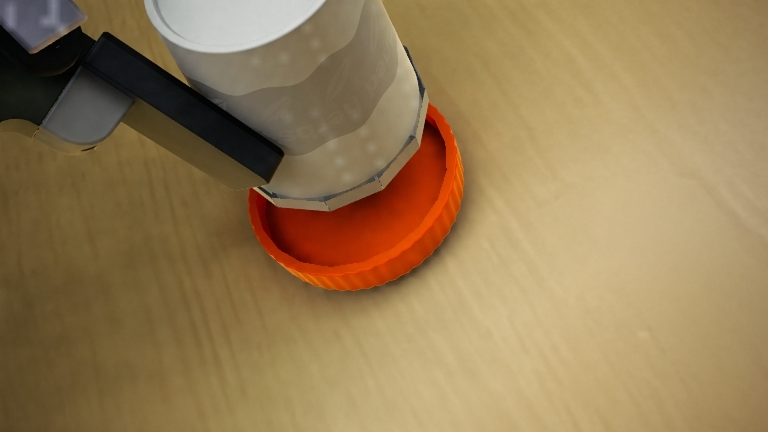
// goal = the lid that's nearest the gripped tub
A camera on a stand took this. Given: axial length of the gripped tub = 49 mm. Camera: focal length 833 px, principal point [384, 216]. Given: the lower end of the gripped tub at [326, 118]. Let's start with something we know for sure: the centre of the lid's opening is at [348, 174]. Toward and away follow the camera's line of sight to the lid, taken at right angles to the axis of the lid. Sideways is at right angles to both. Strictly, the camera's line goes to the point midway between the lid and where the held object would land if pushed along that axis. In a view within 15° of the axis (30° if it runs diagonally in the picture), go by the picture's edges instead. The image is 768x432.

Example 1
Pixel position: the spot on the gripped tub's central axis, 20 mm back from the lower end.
[298, 65]
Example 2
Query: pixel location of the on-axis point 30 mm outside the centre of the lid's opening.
[296, 97]
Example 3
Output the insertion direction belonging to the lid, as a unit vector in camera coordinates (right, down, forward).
[0.32, 0.48, 0.82]
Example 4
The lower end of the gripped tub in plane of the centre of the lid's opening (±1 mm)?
No
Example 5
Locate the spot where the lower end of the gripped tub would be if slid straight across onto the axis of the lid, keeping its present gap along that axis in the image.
[323, 137]
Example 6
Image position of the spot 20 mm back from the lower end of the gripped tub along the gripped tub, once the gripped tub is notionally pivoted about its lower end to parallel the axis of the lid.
[289, 61]
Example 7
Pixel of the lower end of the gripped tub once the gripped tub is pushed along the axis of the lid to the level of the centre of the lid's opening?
[351, 156]
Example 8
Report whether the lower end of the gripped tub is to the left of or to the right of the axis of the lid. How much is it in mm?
2.9 mm right
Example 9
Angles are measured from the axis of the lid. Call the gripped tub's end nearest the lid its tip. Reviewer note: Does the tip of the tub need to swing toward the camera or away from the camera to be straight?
The tip needs to swing 6° toward the camera.
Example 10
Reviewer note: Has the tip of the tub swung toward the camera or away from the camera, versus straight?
The tip has swung 6° away from the camera.
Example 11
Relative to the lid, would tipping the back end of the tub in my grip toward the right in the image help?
No
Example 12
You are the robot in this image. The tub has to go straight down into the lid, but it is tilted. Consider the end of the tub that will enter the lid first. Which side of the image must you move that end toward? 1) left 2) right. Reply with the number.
2
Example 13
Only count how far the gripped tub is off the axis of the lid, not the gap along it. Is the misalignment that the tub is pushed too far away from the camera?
Yes
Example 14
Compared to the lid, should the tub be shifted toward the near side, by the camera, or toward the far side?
Toward the near side, 4.1 mm.
